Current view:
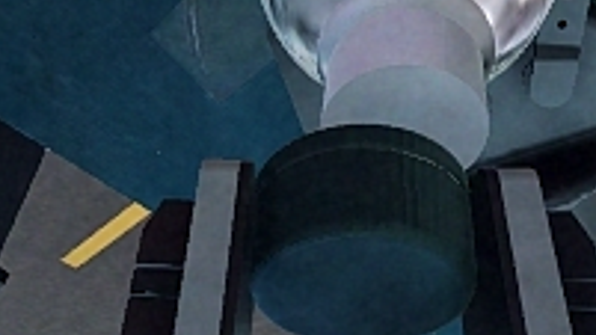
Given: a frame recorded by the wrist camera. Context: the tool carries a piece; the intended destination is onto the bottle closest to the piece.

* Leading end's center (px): (359, 197)
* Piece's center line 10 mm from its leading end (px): (361, 252)
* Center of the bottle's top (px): (403, 133)
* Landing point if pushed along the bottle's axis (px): (364, 127)
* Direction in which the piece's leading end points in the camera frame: [0.03, -0.81, 0.58]
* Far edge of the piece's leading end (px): (359, 258)
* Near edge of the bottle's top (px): (407, 65)
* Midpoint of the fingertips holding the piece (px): (362, 240)
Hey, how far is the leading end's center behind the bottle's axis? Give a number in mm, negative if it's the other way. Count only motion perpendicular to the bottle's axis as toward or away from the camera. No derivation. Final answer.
-1.1
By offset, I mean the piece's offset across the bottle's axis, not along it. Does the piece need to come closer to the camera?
No.
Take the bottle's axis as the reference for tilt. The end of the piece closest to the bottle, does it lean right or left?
It leans left.
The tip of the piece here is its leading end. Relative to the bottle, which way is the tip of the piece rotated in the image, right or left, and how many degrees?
Left, 4 degrees
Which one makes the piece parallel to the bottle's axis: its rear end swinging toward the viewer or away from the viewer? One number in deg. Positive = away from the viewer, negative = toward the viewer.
-3
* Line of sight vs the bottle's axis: 42 degrees
